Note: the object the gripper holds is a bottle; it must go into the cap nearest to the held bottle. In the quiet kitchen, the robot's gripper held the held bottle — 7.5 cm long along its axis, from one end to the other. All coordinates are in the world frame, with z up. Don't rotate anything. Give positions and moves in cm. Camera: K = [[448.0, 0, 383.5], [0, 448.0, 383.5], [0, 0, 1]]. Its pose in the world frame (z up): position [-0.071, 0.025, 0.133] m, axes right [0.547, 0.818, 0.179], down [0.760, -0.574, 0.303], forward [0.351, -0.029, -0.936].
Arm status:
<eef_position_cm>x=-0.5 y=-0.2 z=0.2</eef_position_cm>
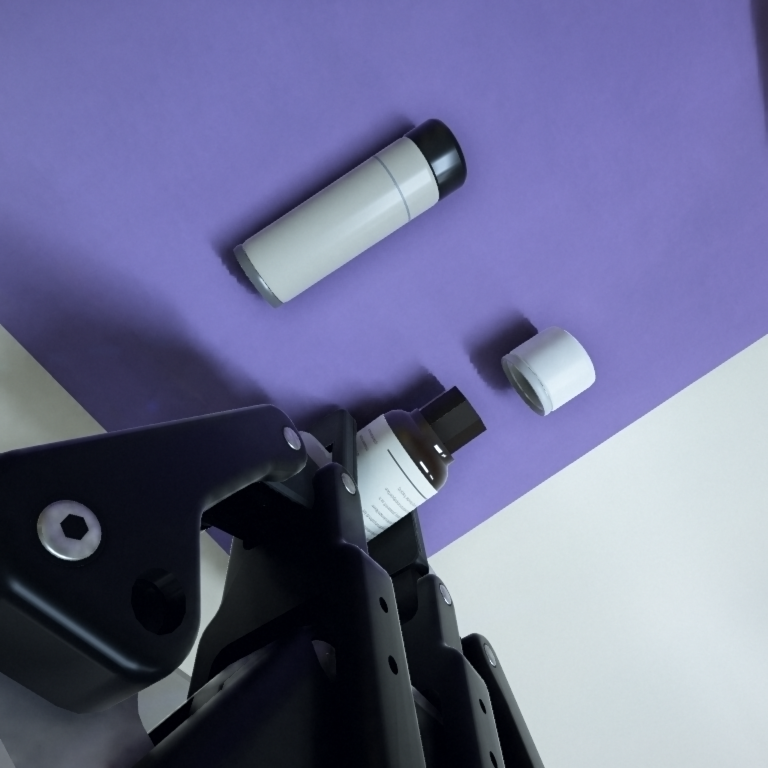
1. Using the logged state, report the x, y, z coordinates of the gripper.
x=-0.5 y=-0.2 z=0.2
